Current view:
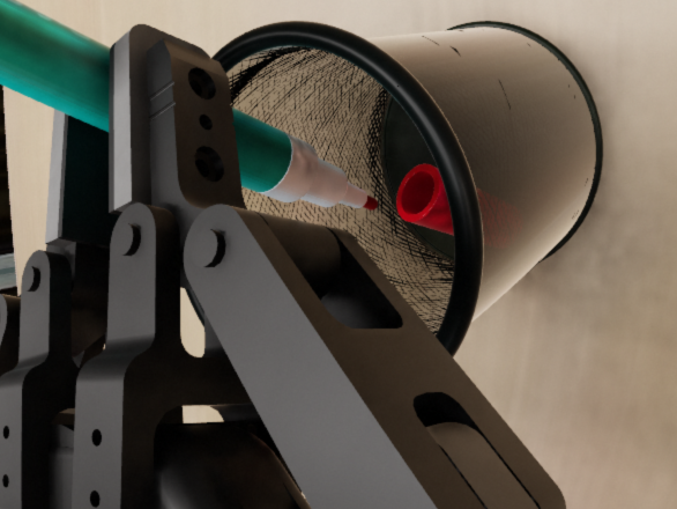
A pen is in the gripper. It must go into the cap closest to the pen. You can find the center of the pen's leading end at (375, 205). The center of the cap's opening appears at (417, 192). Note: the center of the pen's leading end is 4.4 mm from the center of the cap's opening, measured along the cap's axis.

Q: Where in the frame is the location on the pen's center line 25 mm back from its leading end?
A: (318, 182)
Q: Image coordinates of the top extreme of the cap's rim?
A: (425, 171)
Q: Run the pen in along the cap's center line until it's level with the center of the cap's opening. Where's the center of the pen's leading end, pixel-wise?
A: (385, 209)
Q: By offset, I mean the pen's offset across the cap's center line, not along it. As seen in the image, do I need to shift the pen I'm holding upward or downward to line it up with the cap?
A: upward
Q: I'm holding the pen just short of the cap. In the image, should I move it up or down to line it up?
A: up
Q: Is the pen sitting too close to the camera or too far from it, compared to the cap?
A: Too far
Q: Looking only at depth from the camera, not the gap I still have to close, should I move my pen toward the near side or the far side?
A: Toward the near side.
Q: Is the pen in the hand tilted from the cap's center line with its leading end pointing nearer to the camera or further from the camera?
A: Further
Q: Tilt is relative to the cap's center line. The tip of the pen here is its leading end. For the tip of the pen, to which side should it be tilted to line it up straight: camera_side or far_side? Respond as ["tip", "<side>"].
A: ["tip", "camera_side"]
